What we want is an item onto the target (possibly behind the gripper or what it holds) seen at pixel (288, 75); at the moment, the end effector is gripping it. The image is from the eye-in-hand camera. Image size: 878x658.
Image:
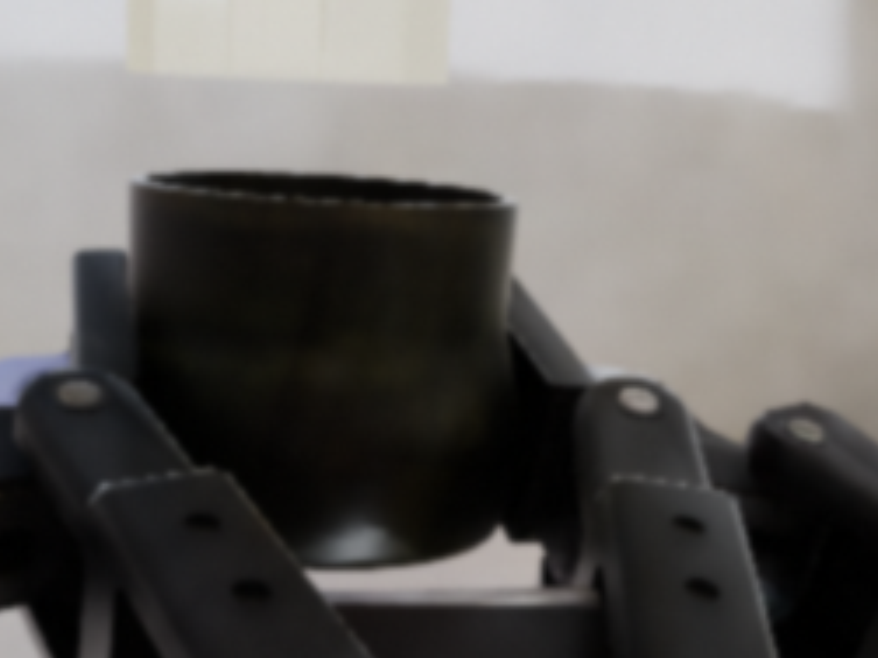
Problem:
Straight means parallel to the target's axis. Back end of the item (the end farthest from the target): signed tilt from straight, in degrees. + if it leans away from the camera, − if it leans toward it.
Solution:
-2°
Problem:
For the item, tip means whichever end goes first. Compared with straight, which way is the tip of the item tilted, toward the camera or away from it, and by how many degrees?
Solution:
Away from the camera, 2°
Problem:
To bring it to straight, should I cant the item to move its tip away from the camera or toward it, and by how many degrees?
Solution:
Tip toward the camera, 2°
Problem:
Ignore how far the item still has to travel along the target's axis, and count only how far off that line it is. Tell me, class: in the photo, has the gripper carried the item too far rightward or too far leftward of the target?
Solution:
It has carried it too far rightward.
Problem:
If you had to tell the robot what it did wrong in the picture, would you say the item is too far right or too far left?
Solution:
I'd say it's too far right.
